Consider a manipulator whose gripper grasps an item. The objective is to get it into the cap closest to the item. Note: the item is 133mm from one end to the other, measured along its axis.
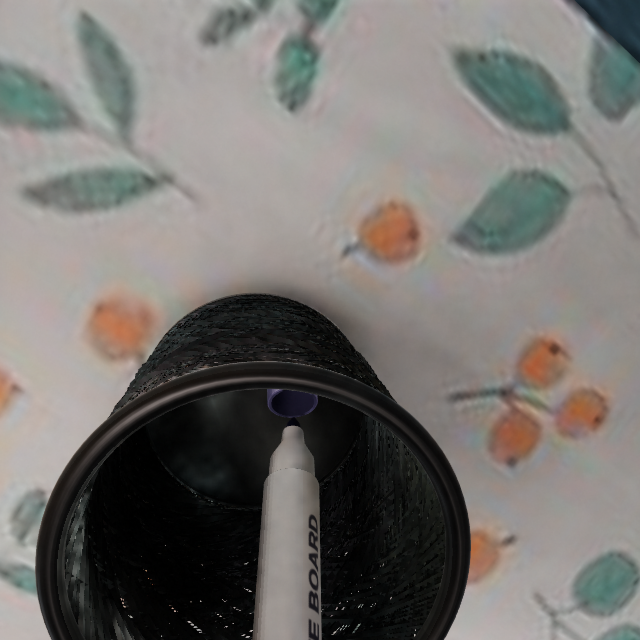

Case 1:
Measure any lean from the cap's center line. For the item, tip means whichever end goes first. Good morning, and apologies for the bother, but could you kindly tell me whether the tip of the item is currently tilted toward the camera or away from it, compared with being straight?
Away
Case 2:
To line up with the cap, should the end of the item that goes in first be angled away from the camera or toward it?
toward
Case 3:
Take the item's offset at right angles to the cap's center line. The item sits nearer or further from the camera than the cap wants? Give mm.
Further, 3 mm.
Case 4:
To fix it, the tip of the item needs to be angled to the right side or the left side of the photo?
It needs to be angled to the left side.
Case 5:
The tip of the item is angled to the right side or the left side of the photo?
It is angled to the right side.
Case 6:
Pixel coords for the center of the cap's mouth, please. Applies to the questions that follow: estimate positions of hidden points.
x=292, y=403
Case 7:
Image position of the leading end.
x=293, y=418
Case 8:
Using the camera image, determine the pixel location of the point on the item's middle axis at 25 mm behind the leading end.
x=291, y=483
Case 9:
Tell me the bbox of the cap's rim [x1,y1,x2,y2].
[271, 389, 314, 415]
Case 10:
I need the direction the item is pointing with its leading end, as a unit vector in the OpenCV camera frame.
[-0.01, -0.59, 0.81]
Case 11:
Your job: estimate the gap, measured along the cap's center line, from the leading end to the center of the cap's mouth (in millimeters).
4
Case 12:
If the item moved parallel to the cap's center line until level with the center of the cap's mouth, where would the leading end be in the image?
x=292, y=409
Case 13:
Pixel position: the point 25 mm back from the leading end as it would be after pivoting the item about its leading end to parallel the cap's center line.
x=298, y=491
